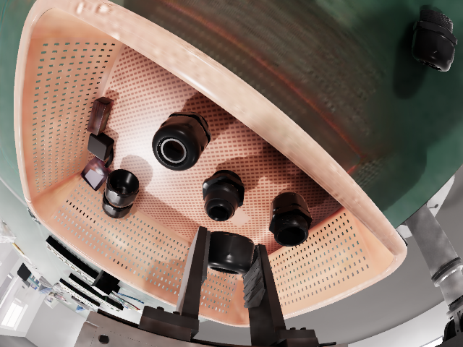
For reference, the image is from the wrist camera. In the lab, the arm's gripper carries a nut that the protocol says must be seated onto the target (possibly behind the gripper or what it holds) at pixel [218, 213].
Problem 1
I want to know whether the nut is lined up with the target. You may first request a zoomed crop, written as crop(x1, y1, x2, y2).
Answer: crop(180, 190, 300, 310)
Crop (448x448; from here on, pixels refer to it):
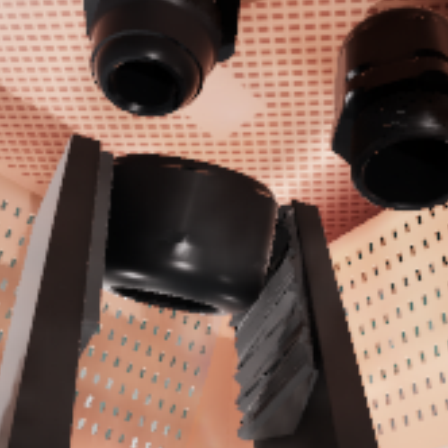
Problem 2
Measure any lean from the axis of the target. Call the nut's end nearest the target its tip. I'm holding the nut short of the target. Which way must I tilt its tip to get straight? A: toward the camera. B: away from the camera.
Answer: B
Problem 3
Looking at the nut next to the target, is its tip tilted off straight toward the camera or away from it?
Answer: Its tip is tilted off toward the camera.
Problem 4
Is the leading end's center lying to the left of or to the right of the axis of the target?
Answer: right
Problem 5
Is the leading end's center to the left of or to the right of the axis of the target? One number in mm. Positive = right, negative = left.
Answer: 14.8
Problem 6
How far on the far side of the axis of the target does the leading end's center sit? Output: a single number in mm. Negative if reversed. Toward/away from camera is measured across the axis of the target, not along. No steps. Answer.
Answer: 6.2
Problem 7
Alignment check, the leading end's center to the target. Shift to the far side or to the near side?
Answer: near side
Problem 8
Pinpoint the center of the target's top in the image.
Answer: (142, 87)
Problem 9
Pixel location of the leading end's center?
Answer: (190, 184)
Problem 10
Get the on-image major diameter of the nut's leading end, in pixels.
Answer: 175 px
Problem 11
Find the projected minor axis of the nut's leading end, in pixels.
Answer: 48 px
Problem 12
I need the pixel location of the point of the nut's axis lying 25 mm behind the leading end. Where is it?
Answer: (166, 294)
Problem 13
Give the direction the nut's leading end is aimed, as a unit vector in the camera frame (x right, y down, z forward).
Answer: [0.20, -0.81, 0.56]
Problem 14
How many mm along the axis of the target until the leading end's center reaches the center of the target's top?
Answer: 20.3 mm
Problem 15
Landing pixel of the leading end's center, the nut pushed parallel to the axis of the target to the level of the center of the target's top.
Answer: (201, 117)
